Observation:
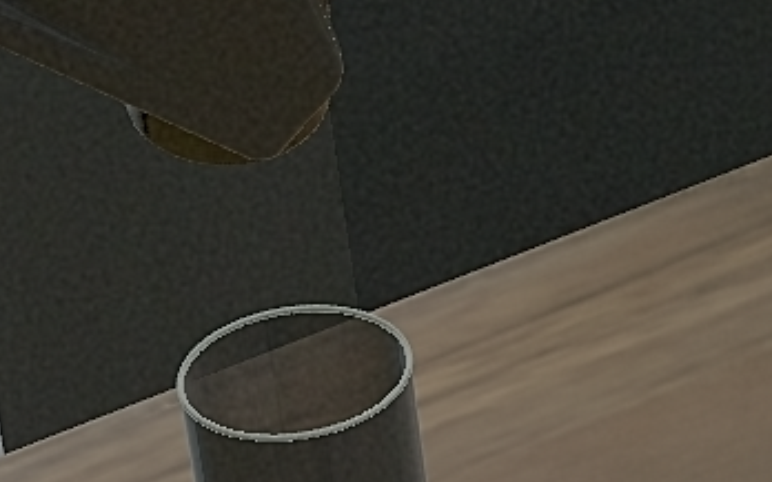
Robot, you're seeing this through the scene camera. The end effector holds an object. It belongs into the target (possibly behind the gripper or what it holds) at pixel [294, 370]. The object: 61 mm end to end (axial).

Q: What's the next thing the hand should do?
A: Swing the object's top 5 degrees to the left and 13 degrees away from the viewer, pivoting on its bottom. Shift the object 2 mm to the right. Then slide it straight in.
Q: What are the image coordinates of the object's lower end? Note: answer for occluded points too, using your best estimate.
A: [227, 97]
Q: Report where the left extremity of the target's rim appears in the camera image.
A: [182, 387]
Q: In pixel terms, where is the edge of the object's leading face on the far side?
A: [219, 28]
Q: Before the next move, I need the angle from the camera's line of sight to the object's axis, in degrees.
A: 47 degrees
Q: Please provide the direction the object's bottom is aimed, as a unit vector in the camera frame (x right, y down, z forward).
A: [0.00, 0.68, 0.73]
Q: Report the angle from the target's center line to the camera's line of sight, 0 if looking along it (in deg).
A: 57 degrees
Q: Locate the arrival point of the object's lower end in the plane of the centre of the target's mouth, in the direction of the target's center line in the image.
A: [270, 374]
